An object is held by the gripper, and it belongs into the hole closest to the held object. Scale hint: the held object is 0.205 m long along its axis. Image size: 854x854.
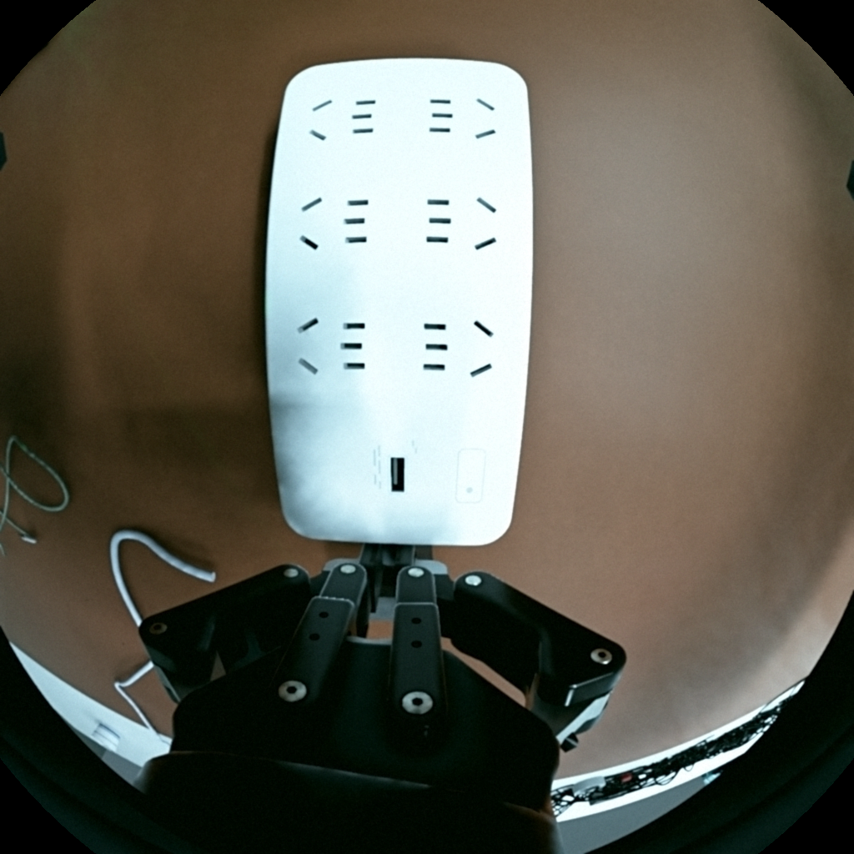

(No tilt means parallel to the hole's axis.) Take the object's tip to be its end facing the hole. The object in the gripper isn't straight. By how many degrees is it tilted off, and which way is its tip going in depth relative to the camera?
4°, tip toward the camera
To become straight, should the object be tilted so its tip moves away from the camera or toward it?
It should be tilted so its tip moves away from the camera.
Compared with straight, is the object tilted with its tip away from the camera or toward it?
It's tilted with its tip toward the camera.
